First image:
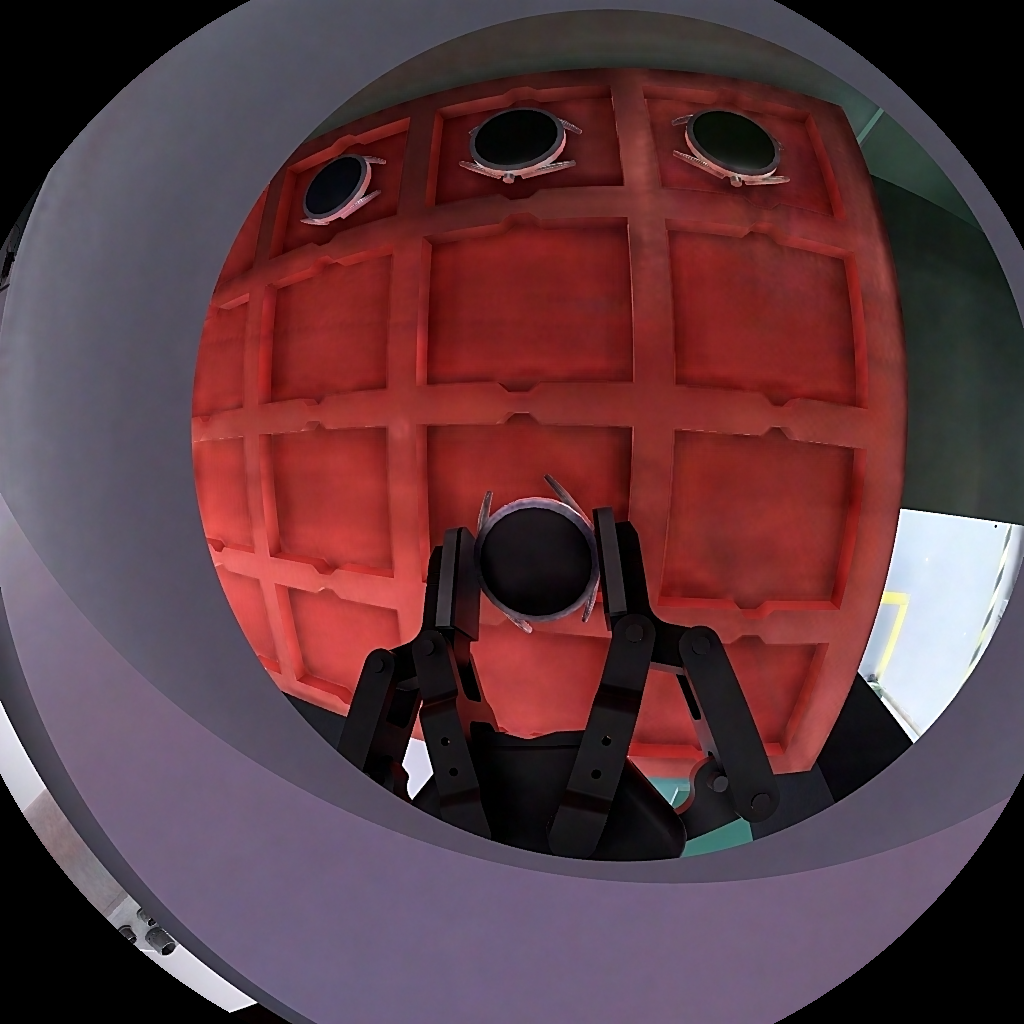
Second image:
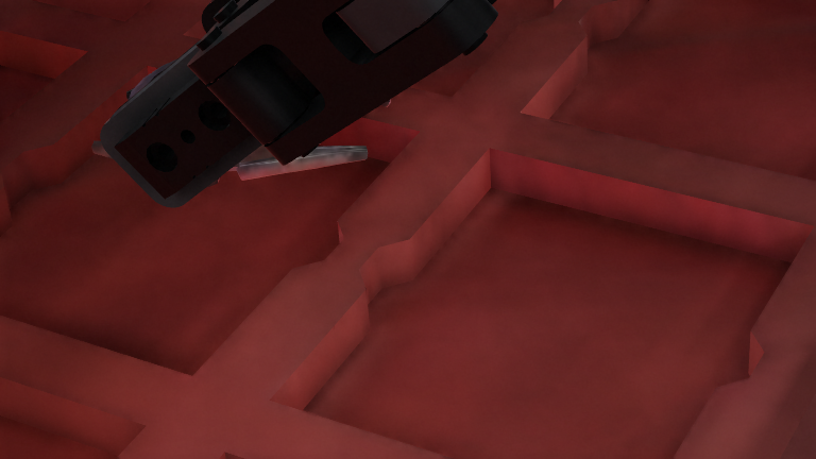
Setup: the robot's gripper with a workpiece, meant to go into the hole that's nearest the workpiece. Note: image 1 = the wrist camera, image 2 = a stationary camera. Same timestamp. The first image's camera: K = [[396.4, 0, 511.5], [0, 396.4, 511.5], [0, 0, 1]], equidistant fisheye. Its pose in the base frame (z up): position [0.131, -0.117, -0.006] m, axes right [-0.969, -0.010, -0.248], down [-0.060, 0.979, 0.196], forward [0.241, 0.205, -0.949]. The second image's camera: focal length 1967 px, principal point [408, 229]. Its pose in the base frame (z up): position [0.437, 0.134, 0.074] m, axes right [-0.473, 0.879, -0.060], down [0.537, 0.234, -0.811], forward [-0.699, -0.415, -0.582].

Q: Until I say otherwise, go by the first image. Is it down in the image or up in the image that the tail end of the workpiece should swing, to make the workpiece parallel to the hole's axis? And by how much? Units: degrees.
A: 3 degrees down
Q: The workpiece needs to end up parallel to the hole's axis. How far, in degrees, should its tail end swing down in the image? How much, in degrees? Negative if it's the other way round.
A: 3
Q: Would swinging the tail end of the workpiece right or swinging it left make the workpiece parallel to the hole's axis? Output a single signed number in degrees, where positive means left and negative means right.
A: 3
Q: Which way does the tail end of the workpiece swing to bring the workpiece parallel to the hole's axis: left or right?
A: left
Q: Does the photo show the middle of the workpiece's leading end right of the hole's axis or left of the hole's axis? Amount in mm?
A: 11.9 mm right
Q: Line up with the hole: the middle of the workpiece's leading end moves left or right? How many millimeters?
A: 11.9 mm left
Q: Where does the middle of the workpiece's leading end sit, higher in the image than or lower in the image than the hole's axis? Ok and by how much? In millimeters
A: 13.7 mm lower
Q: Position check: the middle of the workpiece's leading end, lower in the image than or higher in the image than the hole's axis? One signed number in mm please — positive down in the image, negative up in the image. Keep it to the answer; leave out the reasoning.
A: 13.7
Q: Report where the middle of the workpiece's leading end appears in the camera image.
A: [538, 556]
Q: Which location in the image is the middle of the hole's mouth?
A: [517, 512]
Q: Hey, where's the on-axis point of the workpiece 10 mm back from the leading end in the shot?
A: [535, 563]
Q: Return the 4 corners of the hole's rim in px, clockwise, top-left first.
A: [415, 413], [635, 414], [621, 612], [421, 590]
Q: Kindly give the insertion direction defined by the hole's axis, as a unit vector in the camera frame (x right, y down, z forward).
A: [0.25, -0.20, 0.95]
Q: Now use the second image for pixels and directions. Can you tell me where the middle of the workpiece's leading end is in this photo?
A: [244, 133]
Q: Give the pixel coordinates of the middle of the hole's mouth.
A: [166, 203]
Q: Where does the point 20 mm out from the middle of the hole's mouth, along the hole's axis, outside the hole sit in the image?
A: [153, 123]
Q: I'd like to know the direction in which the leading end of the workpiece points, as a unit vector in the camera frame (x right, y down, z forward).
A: [0.09, 0.85, 0.52]
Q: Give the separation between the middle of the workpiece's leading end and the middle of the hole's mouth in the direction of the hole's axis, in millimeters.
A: 13.8
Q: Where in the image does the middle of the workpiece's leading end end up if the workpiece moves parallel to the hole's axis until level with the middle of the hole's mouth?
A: [251, 187]
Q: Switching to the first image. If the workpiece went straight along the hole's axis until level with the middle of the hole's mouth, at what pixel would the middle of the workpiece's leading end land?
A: [545, 546]
